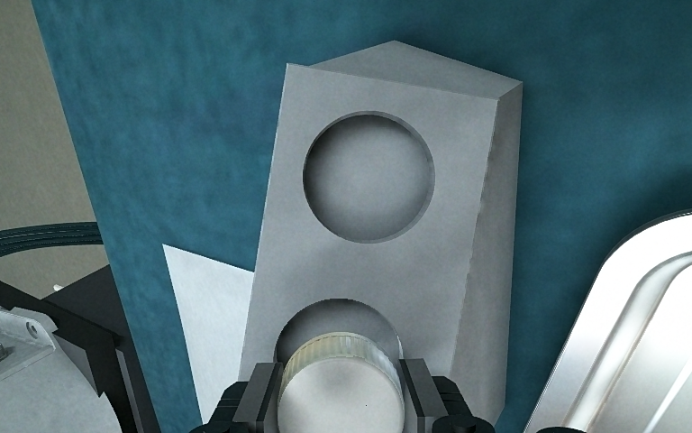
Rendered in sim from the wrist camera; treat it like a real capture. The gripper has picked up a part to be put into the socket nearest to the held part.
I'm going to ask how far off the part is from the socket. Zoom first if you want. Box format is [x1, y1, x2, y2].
[170, 163, 440, 433]
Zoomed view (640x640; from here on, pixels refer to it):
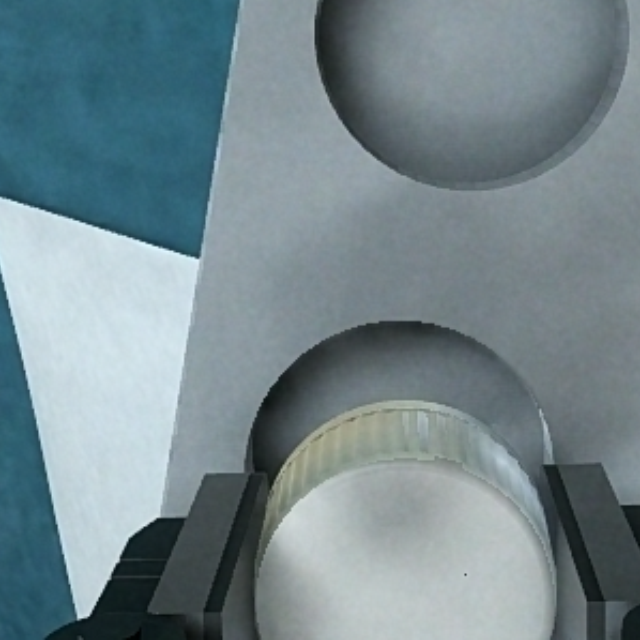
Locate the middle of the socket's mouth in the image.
(399, 473)
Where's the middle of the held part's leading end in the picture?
(404, 535)
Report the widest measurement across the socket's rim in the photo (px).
310 px
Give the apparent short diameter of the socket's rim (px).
302 px
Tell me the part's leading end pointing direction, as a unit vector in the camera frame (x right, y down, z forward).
[-0.02, -0.13, 0.99]
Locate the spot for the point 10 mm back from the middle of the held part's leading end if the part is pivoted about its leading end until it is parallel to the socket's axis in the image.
(405, 569)
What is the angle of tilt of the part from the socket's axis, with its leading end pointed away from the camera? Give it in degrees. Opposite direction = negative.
-4
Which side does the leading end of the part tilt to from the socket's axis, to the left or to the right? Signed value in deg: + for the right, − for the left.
1
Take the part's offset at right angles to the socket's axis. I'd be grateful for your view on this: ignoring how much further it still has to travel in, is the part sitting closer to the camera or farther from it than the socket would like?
farther
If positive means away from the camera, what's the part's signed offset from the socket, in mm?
+3.3 mm
